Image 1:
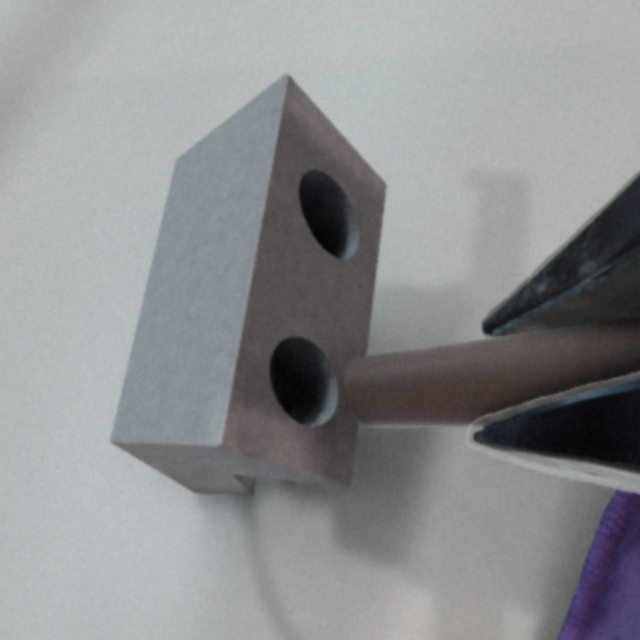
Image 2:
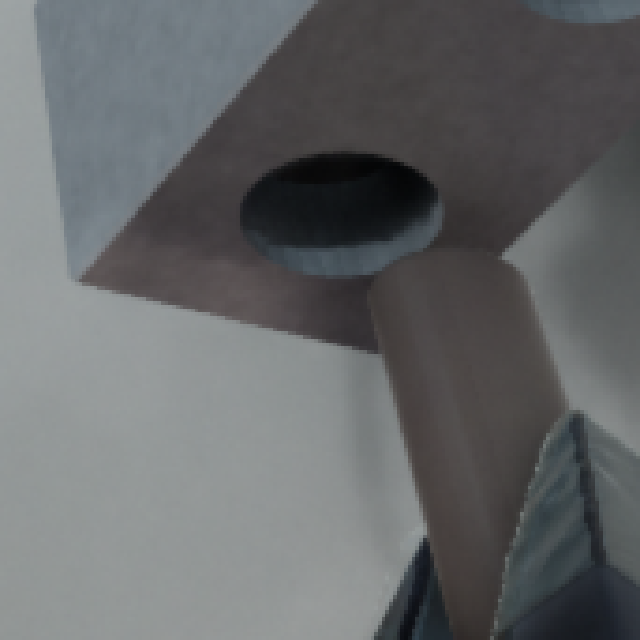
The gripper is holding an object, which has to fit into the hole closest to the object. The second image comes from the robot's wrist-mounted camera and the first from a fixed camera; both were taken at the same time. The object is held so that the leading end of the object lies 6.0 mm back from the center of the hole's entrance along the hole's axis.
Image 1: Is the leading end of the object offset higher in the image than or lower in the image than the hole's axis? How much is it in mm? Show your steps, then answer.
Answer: Leading end at [366, 392], hole at [306, 382]
Gap along the axis ≈ 6.0 mm
Pushed straight in, it lands at [337, 395]
Its miss has a component of 15.5 px down in the image
Scale that way ≈ 5.44 px/mm
Offset = 15.5 / 5.44 = 2.8 mm
Answer: Lower, 2.8 mm

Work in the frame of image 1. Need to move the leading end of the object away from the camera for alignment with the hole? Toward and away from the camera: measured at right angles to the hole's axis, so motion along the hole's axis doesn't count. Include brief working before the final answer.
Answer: Image 1: leading end at [366, 392], hole at [306, 382]
Image 2: leading end at [449, 292], hole at [344, 216]
Let g be the gap along the axis, d the offset away from image 1's camera, and s the offset downward in image 1
s ≈ 2.8 mm
In image 1 it looks 10.3 mm out along the axis: 0.8 g + 0.6 d - 0.01 s = 10.3
In image 2 it looks 7.0 mm across the axis (right is positive): 0.9 d - 0.44 s = 7.0
Solving: g = 6.1 mm, d = 9.1 mm
Answer: No

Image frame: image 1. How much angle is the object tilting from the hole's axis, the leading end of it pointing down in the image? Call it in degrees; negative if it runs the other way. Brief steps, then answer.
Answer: Leading end at [366, 392]
30 mm back along its center line: [579, 377]
If it were straight, that would be at [580, 377]
The difference has a component of 0.3 px up in the image
At about 7.79 px/mm, that's 0.3 / 7.79 = 0.0 mm
Its rear end leans asin(0.0 / 30) = 0° that way
Answer: 0

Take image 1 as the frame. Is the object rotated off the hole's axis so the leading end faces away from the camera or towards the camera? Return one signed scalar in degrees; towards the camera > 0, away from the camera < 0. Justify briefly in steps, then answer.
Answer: If it were straight, the object would be seen about 60° from end-on
It's seen about 58° from end-on
Its rear end leans 60 - 58 = 2° towards the camera, so its leading end points away from the camera
Answer: -2
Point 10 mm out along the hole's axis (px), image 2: [370, 311]
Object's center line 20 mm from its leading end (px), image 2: [511, 495]
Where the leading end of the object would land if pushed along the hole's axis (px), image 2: [432, 238]
